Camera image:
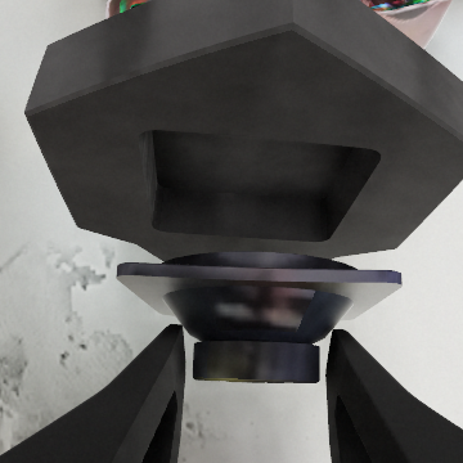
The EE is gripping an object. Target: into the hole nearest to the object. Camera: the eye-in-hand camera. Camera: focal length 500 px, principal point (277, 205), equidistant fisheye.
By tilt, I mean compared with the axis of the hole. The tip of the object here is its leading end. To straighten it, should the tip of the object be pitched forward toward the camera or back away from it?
The tip should be pitched back away from the camera.
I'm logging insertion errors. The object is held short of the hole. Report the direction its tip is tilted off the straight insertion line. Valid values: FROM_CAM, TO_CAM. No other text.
TO_CAM
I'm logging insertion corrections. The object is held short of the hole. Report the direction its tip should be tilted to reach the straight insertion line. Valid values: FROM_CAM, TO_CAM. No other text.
FROM_CAM
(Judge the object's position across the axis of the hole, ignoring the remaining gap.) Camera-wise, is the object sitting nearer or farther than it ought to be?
nearer
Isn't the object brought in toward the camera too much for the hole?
Yes
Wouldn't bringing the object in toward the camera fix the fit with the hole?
No
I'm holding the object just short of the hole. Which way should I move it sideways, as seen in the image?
Left.
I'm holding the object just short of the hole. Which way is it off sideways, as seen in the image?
Right.
